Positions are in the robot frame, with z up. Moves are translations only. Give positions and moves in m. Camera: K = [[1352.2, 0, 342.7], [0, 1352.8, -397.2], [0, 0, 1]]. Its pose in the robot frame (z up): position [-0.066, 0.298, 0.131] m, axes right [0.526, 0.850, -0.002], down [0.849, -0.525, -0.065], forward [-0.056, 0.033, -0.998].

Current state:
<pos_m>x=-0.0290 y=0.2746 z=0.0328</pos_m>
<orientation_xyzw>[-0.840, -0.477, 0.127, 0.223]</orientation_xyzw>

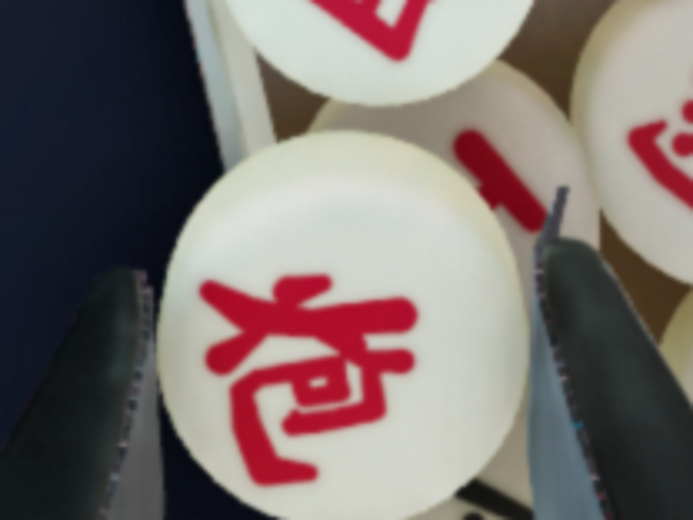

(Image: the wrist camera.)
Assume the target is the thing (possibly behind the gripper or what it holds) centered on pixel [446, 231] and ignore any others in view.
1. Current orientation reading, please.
[-0.840, -0.477, 0.127, 0.223]
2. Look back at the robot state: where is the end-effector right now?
x=-0.0290 y=0.2746 z=0.0328
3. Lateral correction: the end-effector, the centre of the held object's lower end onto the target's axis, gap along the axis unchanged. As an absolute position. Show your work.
Now at x=-0.0290 y=0.2746 z=0.0328
Move by x=0.0044 y=0.0075 z=0.0000
x: -0.0290 + 0.0044 = -0.0246
y: 0.2746 + 0.0075 = 0.2821
z: 0.0328 + 0.0000 = 0.0328
Final answer: x=-0.0246 y=0.2821 z=0.0328
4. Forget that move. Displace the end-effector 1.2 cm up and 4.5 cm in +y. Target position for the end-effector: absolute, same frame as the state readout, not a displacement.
x=-0.0290 y=0.3196 z=0.0448
